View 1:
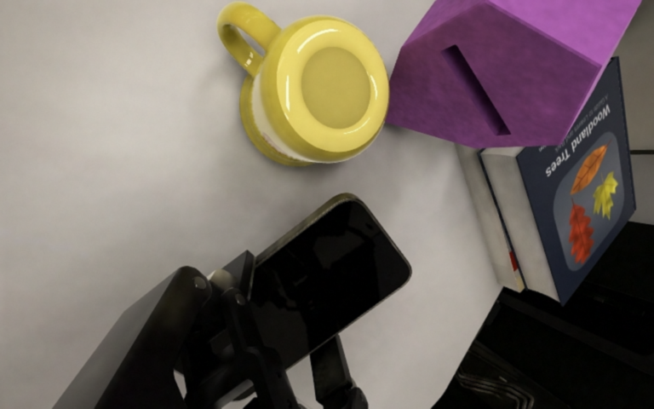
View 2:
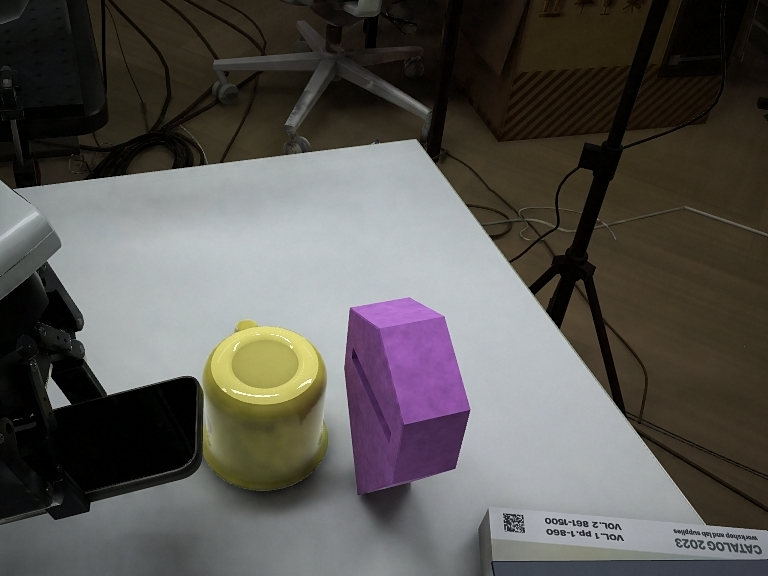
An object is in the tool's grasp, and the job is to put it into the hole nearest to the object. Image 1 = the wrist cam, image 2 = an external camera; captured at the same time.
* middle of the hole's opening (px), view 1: (477, 95)
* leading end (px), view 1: (386, 232)
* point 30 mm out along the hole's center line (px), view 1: (453, 132)
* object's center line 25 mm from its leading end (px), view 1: (352, 258)
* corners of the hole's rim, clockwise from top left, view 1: (439, 51), (456, 43), (511, 134), (495, 135)
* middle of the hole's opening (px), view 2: (370, 393)
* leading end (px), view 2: (201, 420)
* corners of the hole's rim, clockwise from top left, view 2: (352, 346), (391, 432), (389, 444), (351, 358)
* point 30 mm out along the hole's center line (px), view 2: (325, 402)
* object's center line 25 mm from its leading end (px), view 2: (161, 430)
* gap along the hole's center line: 108 mm
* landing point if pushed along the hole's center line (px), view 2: (369, 385)
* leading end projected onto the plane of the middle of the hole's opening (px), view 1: (480, 90)
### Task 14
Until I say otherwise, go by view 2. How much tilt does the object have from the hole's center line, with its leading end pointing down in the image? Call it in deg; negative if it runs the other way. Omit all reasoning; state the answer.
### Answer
-2
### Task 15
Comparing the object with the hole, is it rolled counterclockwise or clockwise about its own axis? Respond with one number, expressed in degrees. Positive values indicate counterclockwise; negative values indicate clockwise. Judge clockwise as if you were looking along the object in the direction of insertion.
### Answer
2
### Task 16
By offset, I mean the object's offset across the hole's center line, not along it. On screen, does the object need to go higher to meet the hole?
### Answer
No
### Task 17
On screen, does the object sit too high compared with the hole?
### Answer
Yes
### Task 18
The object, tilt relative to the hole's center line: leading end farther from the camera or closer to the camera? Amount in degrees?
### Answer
20° closer
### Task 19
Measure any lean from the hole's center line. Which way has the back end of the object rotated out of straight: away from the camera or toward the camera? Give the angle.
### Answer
Away from the camera, 20°
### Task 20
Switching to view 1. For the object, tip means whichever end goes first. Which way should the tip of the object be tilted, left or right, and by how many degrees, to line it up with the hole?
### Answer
Left, 19 degrees
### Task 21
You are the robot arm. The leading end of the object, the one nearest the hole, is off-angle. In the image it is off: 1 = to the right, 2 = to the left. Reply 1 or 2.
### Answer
1
